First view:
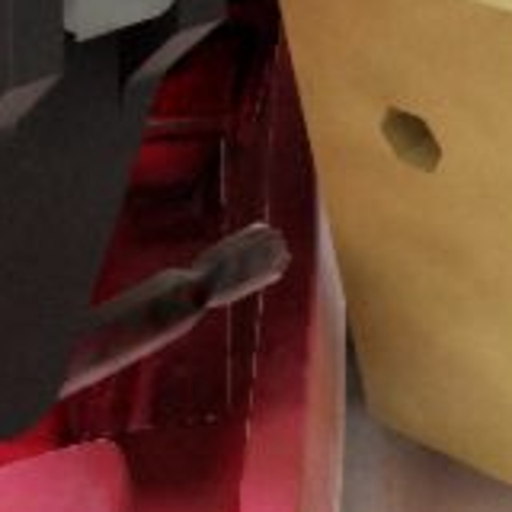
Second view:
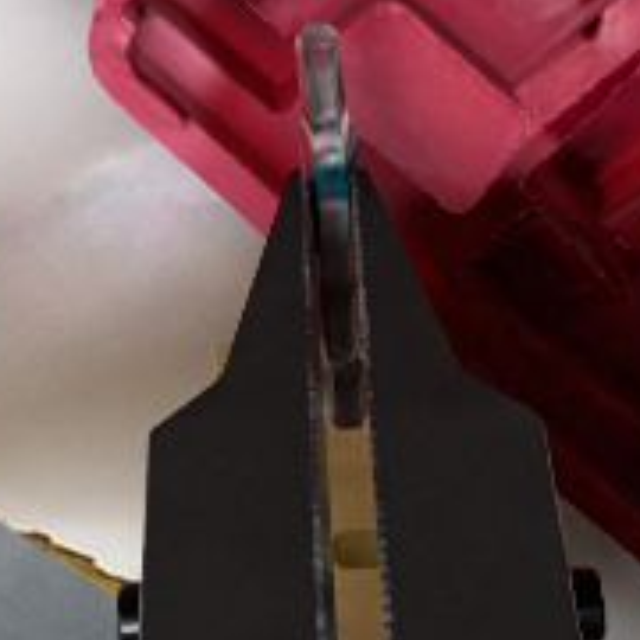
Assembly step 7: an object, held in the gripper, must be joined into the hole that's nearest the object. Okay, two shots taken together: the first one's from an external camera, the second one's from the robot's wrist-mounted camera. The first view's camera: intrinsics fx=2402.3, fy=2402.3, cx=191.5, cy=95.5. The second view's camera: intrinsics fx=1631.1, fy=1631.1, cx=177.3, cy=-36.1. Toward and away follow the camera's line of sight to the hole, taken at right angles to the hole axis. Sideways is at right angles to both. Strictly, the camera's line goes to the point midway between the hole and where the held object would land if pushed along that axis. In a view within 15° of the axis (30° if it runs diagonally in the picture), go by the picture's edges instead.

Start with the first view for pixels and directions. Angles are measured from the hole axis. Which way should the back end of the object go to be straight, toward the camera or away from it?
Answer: Away from the camera, by 9°.
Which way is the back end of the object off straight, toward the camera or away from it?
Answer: Toward the camera, by 9°.
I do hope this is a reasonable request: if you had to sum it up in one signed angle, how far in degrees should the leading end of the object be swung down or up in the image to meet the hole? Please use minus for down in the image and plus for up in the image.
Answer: +10°
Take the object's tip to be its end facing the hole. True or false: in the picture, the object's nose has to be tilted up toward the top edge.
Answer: True
